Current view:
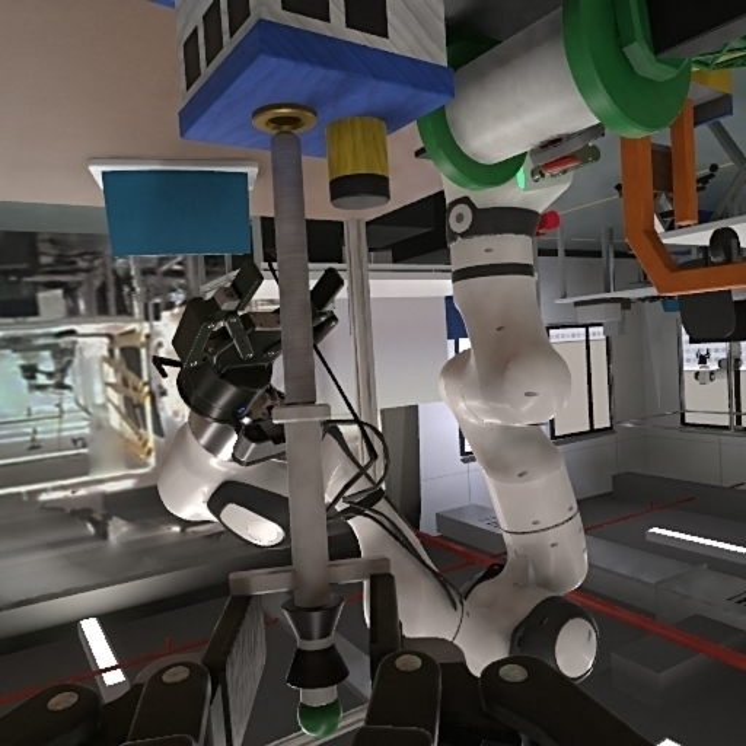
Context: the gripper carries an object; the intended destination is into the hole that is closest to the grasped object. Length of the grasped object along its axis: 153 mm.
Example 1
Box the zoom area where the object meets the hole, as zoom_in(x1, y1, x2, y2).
zoom_in(210, 100, 360, 250)
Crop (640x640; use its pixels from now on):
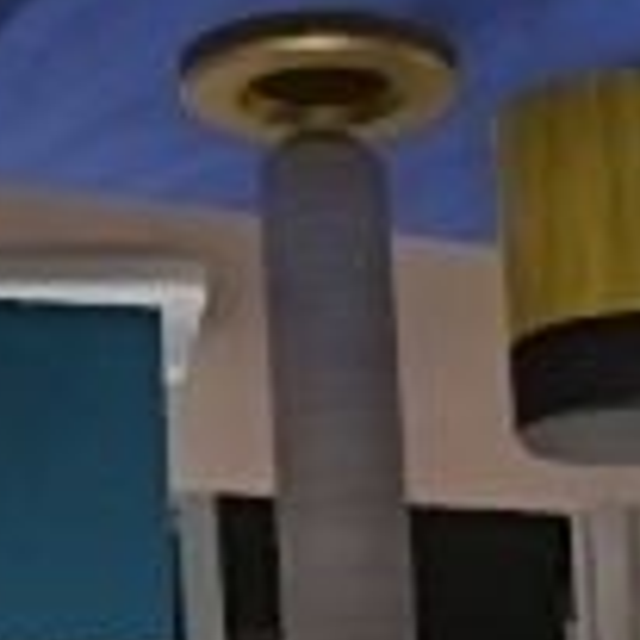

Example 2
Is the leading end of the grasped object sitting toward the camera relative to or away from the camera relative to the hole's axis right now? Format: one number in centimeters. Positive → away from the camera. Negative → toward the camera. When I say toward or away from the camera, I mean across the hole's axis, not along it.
+0.24

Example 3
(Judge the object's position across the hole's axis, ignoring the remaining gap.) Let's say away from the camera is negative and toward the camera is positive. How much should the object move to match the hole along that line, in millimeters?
+2.4 mm

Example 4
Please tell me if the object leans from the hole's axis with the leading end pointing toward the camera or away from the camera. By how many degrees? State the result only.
7° away

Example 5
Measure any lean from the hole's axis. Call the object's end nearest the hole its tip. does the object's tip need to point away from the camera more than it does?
no

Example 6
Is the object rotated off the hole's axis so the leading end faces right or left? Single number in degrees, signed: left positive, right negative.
-1

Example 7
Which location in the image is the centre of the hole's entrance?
[321, 97]

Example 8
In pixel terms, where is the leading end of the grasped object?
[320, 143]

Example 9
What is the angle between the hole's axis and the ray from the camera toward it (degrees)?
70

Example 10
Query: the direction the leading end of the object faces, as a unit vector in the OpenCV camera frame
[-0.07, -0.99, 0.08]

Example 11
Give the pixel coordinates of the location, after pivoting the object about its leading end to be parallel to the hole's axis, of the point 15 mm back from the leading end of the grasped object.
[337, 386]

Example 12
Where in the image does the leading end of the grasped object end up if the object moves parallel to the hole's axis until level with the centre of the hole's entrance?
[318, 112]
